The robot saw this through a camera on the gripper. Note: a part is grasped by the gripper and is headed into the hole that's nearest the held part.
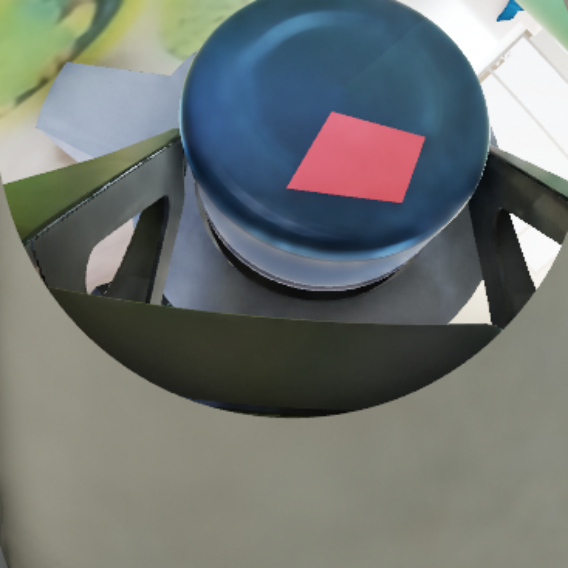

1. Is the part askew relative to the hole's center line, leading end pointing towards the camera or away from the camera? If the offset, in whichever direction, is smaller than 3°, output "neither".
Towards
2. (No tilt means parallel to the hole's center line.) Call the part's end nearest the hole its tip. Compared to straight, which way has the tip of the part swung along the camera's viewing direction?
Toward the camera
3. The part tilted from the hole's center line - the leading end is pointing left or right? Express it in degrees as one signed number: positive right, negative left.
-1.3
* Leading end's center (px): (323, 168)
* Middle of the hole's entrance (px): (320, 172)
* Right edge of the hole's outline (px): (443, 195)
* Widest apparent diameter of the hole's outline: 250 px
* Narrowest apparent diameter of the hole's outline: 238 px
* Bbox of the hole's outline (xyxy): [195, 60, 444, 300]
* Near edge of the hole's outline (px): (296, 298)
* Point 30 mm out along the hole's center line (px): (327, 136)
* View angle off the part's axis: 26.1°
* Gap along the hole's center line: 6 mm
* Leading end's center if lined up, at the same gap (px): (321, 165)
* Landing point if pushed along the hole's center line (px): (322, 174)
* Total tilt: 8.7°
